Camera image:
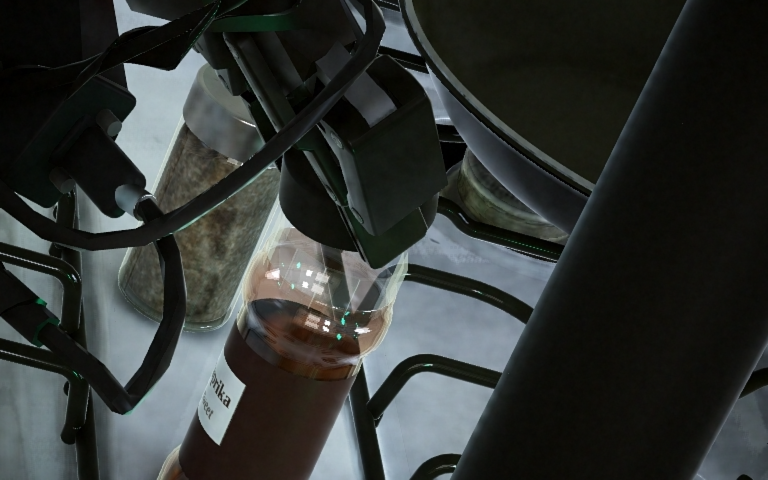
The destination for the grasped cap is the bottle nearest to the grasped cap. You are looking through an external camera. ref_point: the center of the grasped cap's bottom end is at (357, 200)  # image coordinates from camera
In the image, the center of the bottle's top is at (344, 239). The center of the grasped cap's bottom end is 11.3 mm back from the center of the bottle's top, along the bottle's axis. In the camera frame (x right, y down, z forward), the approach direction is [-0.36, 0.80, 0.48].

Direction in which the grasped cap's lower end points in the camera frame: [-0.10, 0.75, 0.65]
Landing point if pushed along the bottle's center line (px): (345, 229)
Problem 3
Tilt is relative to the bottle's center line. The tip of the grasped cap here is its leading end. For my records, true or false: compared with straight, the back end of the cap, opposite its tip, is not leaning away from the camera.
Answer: True
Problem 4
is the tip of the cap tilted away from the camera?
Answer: yes
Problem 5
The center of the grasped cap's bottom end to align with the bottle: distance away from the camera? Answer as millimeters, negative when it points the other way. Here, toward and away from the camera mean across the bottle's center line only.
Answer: -6.2
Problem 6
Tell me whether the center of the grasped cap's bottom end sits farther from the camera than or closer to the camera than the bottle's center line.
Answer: Farther
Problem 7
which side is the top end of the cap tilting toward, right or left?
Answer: left
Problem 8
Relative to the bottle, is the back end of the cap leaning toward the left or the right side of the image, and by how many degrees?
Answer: Toward the left side, 13 degrees
